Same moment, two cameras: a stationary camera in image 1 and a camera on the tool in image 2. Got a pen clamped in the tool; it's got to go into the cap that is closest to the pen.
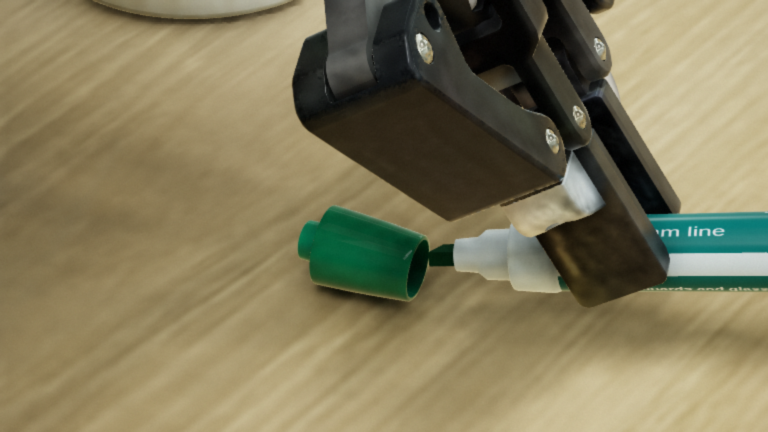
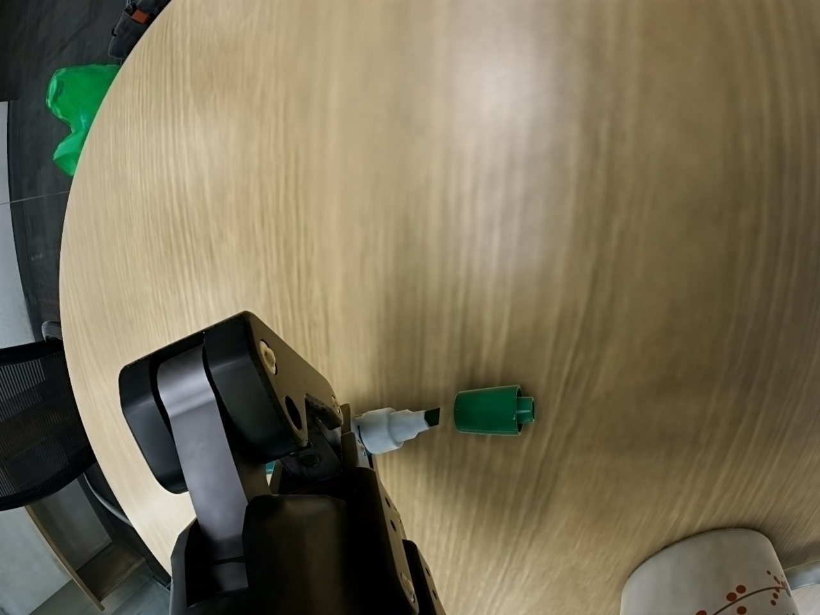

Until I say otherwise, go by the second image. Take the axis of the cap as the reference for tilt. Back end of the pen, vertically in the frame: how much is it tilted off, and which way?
14.4°, down

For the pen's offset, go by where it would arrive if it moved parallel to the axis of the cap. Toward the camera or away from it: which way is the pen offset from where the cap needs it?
Toward

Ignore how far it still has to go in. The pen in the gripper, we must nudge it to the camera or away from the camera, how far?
Away from the camera, 8.5 mm.

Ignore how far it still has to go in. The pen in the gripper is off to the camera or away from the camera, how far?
To the camera, 8.5 mm.

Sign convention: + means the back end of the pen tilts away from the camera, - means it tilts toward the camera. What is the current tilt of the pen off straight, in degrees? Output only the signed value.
-3.3
